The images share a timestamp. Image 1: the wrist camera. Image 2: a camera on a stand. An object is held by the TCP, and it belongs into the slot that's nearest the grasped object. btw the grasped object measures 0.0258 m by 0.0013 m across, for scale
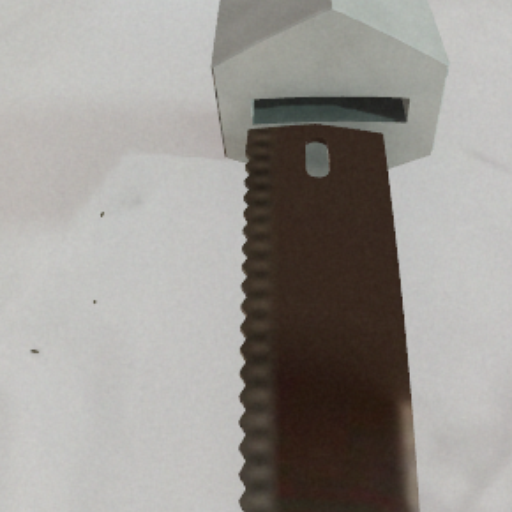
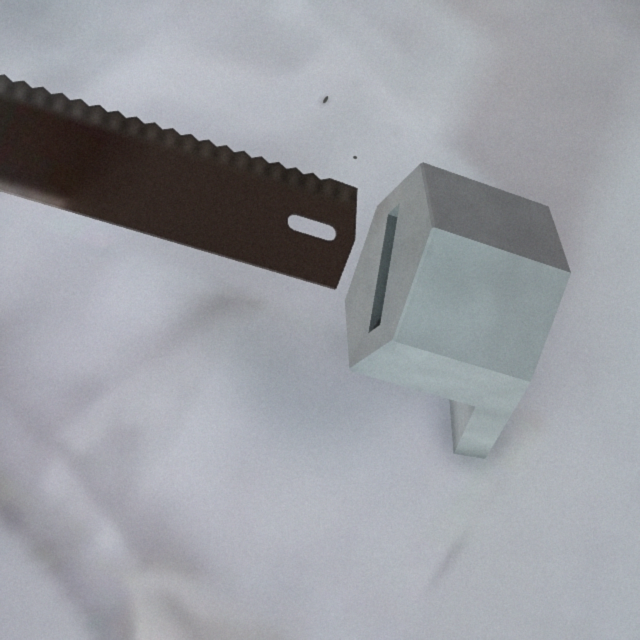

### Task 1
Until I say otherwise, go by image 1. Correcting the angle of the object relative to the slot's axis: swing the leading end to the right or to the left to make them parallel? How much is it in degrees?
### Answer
left, 1°
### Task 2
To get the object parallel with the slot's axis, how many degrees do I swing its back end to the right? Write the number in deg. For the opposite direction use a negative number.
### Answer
1
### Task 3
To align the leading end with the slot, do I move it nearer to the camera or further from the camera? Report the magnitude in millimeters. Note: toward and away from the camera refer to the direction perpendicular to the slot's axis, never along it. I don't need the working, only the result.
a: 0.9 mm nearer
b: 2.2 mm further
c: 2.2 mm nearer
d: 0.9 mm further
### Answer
b
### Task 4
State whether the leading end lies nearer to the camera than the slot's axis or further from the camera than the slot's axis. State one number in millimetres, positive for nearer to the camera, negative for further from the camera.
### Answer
2.2
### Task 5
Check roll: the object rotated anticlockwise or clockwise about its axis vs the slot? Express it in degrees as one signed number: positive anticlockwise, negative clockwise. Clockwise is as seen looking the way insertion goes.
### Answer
-4
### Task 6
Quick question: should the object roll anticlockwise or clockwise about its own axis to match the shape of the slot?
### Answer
anticlockwise
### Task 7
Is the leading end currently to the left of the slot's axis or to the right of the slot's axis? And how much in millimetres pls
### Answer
left, 3.1 mm
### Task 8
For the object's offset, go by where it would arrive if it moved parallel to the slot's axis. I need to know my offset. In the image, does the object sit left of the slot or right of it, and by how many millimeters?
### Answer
Left of it, 3.1 mm
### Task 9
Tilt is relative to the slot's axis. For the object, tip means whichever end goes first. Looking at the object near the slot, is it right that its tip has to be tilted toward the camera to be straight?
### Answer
No
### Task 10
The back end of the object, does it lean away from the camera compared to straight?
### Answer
Yes
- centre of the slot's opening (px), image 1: (330, 109)
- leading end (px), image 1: (315, 126)
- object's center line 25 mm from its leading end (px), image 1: (319, 211)
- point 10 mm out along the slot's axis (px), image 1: (332, 136)
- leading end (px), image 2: (354, 240)
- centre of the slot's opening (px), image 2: (384, 267)
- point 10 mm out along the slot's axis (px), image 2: (345, 255)
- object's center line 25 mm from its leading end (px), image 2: (251, 209)
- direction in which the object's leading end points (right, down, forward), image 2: [0.94, 0.27, 0.22]
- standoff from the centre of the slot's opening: 9.0 mm
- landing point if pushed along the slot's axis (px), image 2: (389, 252)
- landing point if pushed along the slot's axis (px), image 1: (314, 102)
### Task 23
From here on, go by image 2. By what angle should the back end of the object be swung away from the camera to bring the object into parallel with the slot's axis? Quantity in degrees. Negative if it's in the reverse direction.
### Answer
-3
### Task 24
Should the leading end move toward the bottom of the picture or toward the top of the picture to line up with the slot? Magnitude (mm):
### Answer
down, 3.8 mm
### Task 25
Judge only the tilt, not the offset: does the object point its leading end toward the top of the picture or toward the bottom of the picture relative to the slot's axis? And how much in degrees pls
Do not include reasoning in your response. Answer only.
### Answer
up, 1°
